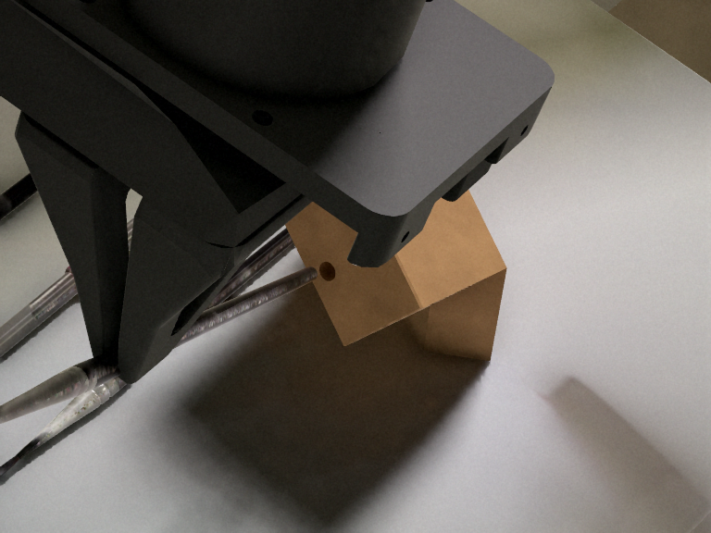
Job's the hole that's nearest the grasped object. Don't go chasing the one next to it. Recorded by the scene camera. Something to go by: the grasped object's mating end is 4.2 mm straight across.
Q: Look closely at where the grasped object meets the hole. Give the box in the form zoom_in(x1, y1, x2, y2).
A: zoom_in(200, 210, 340, 350)
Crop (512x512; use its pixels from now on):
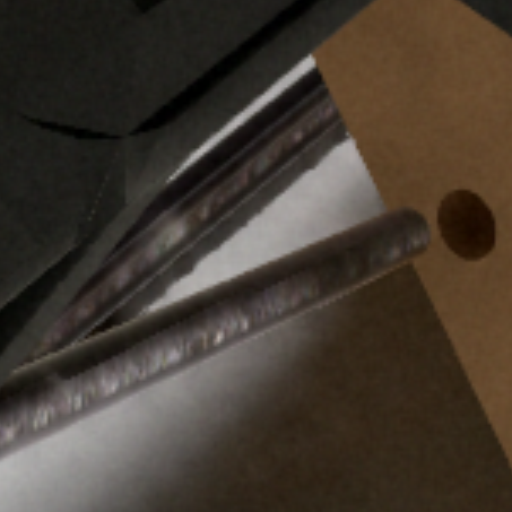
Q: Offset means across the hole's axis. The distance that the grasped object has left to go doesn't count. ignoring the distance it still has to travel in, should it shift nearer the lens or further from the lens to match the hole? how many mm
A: further from the lens, 2 mm
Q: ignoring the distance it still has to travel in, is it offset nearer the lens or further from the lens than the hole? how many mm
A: nearer the lens, 2 mm
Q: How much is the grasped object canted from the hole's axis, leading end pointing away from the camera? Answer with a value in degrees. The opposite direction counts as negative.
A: 17
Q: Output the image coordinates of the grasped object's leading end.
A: (414, 229)
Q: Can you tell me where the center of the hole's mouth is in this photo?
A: (466, 224)
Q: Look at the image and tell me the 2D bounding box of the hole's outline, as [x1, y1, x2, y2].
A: [437, 189, 496, 260]
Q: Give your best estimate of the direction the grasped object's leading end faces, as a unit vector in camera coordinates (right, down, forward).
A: [0.37, -0.17, 0.91]
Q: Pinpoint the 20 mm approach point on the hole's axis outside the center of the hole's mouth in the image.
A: (287, 303)
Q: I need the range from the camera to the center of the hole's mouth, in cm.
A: 60.8 cm
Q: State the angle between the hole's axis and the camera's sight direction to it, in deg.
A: 42 degrees
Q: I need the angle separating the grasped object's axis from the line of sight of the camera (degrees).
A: 25 degrees
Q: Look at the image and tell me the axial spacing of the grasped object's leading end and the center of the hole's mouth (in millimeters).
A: 7 mm
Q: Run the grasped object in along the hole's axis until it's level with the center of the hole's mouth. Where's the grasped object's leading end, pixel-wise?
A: (479, 201)
